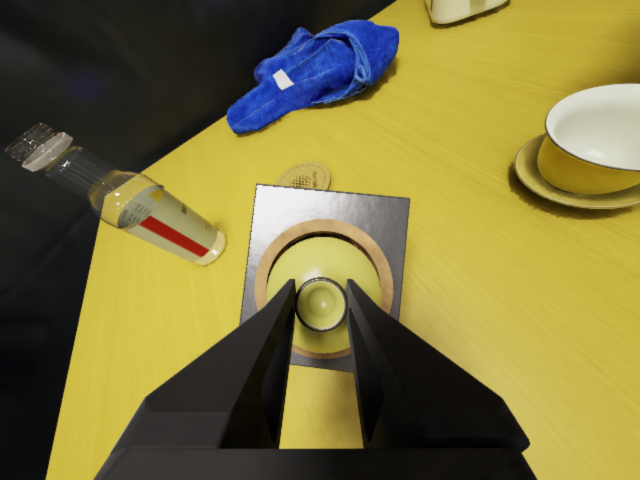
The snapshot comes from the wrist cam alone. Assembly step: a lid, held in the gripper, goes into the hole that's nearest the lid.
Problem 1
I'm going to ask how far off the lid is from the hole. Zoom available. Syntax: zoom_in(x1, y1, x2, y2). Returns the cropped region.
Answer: zoom_in(160, 160, 400, 400)
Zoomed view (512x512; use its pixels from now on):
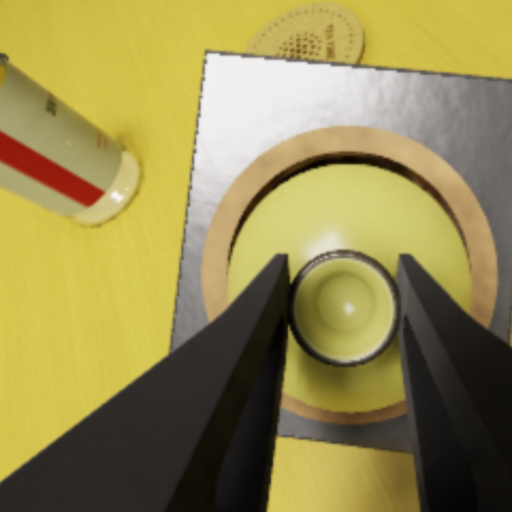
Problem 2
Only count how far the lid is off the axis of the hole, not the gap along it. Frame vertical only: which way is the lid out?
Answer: Toward the bottom
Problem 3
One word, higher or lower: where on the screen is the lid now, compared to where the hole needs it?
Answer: lower
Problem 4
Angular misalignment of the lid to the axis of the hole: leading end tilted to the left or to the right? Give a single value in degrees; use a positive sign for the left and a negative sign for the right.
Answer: -1
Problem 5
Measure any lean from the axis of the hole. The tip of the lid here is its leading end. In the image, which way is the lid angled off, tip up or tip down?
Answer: Tip down
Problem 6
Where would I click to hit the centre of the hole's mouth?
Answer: [347, 272]
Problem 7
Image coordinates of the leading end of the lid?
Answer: [348, 284]
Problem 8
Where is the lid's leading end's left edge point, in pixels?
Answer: [228, 283]
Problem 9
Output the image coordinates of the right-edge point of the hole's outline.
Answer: [470, 273]
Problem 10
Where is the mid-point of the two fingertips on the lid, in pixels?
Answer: [343, 271]
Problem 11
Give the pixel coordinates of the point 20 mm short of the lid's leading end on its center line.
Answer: [345, 297]
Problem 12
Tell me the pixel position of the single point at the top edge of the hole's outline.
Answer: [347, 151]
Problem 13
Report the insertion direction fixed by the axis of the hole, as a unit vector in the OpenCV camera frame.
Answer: [0.04, 0.04, 1.00]
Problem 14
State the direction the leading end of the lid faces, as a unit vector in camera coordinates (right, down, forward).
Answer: [0.05, 0.07, 1.00]
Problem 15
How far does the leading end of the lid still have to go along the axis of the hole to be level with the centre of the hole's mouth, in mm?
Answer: Can't tell exactly when looking along the axis: probably 0 to 12 mm. A look from the side would settle it.
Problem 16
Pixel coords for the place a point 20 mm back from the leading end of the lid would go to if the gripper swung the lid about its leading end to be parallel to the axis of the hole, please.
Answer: [346, 300]
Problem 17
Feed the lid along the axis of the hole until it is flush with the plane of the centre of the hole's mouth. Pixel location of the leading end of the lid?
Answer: [348, 283]
